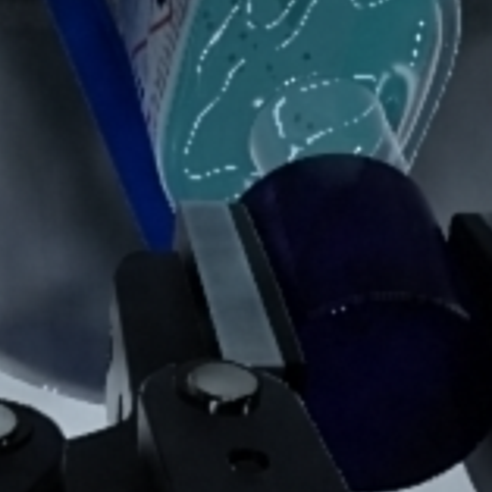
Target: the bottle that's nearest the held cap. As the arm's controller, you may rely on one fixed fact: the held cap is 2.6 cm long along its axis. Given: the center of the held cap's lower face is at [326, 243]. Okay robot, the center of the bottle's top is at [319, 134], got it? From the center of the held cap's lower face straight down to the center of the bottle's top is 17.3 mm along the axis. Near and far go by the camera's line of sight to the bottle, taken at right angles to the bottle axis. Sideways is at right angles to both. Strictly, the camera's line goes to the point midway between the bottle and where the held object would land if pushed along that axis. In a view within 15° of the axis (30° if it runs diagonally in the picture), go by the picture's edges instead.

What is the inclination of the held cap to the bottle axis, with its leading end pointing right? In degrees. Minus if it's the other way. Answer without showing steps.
1.4
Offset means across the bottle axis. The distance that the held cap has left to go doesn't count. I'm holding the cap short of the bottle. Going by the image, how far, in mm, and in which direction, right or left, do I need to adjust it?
3.4 mm, right
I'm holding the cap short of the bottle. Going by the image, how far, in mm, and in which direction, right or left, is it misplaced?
3.4 mm, left
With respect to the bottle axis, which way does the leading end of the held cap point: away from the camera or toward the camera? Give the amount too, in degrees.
Away, 9.2 degrees
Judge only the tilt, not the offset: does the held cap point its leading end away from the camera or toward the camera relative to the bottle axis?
Away
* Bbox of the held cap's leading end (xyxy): [218, 151, 435, 330]
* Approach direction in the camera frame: [-0.06, -0.62, 0.78]
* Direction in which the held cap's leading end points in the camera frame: [0.03, -0.51, 0.86]
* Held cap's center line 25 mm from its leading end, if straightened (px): [390, 421]
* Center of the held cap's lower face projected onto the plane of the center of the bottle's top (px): [290, 143]
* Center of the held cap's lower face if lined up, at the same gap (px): [358, 234]
